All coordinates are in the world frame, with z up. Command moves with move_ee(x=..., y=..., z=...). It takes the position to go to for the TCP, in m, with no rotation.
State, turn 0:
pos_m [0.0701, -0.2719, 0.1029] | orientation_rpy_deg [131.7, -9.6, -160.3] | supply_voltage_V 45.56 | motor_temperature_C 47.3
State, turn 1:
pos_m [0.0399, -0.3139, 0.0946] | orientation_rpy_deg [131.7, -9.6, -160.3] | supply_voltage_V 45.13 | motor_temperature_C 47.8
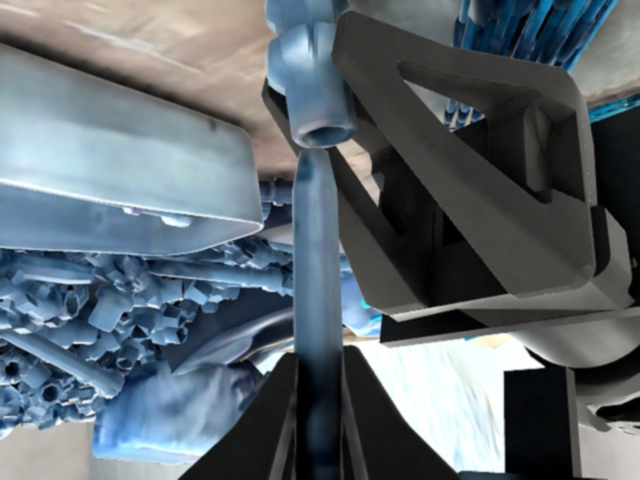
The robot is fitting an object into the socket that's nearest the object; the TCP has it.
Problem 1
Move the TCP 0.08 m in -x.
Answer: move_ee(x=-0.0401, y=-0.3139, z=0.0946)
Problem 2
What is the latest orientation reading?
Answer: [131.7, -9.6, -160.3]
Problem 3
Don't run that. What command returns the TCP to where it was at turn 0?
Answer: move_ee(x=0.0701, y=-0.2719, z=0.1029)
